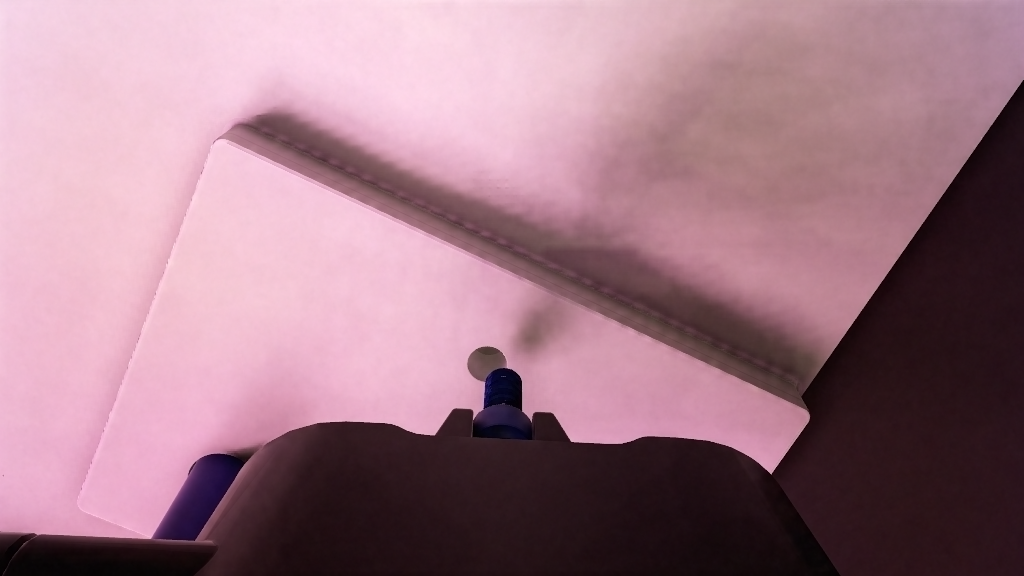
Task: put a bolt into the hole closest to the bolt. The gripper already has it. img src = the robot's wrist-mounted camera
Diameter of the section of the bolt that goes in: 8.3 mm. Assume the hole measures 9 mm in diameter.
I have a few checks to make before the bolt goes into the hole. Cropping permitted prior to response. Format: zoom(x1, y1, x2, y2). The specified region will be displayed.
zoom(400, 310, 560, 470)
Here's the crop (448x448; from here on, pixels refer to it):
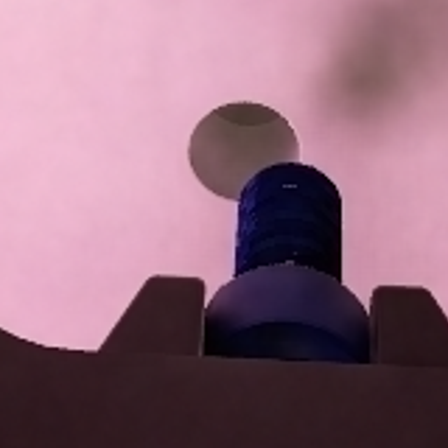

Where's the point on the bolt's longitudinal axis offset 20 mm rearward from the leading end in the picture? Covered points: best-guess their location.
[283, 335]

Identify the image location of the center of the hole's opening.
[244, 152]

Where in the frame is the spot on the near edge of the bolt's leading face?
[292, 157]

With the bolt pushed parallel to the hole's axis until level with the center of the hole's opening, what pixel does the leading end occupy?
[291, 155]

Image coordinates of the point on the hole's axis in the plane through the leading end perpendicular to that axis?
[241, 201]

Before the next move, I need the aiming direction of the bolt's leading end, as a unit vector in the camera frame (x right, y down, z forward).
[0.02, -0.38, 0.93]

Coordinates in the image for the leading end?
[290, 204]

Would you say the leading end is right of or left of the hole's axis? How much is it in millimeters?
right, 4 mm

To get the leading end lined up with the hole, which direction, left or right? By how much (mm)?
left, 4 mm

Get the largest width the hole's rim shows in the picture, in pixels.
109 px

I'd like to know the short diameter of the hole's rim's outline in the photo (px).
97 px

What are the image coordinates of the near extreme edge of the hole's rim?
[246, 103]

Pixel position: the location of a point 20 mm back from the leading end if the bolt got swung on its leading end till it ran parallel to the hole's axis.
[286, 334]

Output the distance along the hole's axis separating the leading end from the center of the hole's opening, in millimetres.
9 mm

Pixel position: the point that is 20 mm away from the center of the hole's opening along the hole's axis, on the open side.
[236, 272]

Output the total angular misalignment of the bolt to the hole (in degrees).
1 deg
